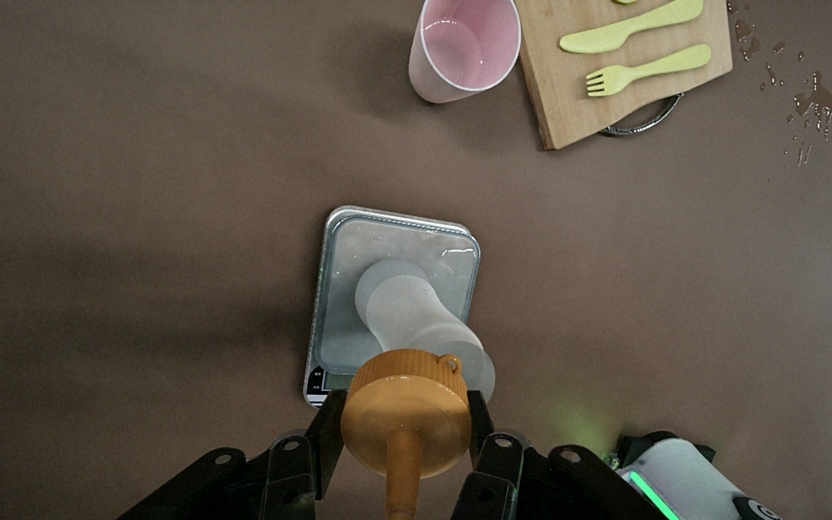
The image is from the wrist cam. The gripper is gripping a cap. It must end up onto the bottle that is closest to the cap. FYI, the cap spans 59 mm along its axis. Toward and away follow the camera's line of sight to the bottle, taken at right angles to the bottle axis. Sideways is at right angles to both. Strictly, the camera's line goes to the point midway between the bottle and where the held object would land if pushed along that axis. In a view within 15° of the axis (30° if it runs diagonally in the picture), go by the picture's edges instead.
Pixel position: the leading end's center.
(408, 399)
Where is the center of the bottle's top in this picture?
(441, 372)
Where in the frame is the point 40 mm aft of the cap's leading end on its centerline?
(402, 484)
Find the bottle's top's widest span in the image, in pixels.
96 px
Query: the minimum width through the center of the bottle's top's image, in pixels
81 px
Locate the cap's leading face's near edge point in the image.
(383, 352)
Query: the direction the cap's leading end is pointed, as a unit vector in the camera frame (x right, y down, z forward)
[0.02, -0.32, 0.95]
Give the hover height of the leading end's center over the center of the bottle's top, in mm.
20.7 mm
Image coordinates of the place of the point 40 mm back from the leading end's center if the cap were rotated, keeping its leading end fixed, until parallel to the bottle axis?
(434, 470)
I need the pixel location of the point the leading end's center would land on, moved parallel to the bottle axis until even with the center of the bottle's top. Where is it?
(399, 375)
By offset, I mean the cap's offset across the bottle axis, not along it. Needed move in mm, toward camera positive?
-10.6 mm
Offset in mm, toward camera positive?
10.6 mm
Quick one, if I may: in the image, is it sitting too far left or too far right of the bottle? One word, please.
left
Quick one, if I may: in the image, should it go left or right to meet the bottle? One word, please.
right
